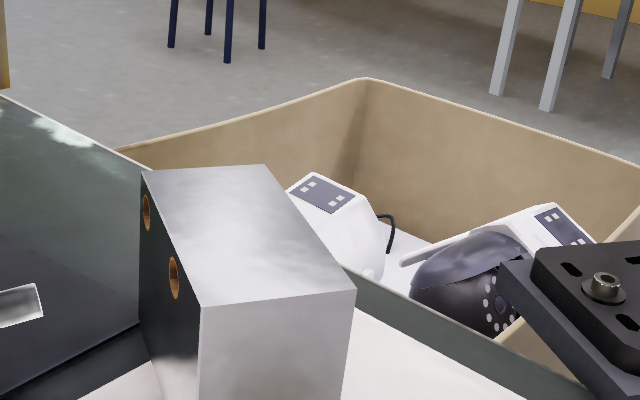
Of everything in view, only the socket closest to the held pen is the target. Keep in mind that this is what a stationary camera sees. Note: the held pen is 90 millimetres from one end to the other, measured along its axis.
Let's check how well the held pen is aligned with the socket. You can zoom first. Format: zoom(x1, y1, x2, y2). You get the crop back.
zoom(0, 120, 280, 400)
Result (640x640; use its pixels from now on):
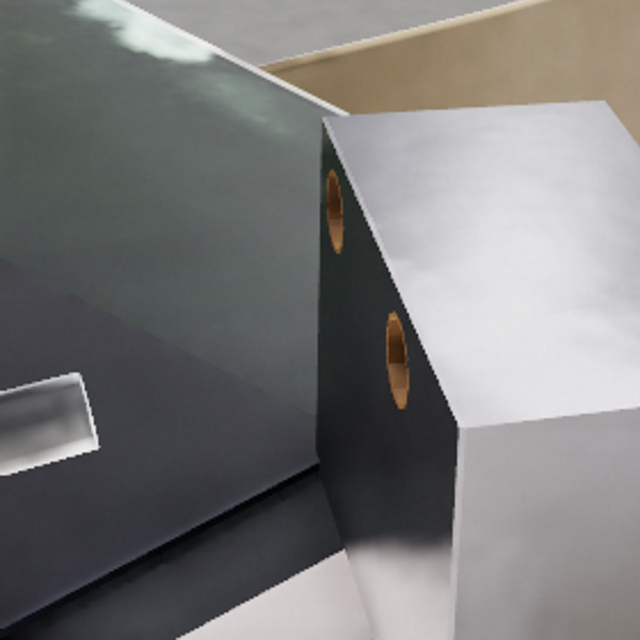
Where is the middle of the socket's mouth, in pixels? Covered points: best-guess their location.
[397, 360]
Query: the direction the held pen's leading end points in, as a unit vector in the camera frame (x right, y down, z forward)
[0.93, -0.24, 0.29]
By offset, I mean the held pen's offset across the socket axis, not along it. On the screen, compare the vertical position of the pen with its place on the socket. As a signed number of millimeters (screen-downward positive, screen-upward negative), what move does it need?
-2 mm
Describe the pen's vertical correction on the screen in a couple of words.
Move it up
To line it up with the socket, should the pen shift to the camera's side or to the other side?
the camera's side
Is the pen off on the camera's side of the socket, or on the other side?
the other side
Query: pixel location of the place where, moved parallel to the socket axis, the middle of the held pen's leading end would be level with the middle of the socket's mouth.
[388, 377]
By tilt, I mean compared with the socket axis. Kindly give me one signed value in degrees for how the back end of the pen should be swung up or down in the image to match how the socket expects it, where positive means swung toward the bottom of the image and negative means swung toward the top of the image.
-10°
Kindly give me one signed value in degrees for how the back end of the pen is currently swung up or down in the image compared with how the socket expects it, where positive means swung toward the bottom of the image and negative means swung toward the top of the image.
+10°
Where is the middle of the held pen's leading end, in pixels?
[88, 410]
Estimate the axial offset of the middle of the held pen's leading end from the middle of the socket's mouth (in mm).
35
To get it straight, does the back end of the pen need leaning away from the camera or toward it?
Toward the camera
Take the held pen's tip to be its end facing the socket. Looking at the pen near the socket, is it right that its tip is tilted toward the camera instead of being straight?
Yes
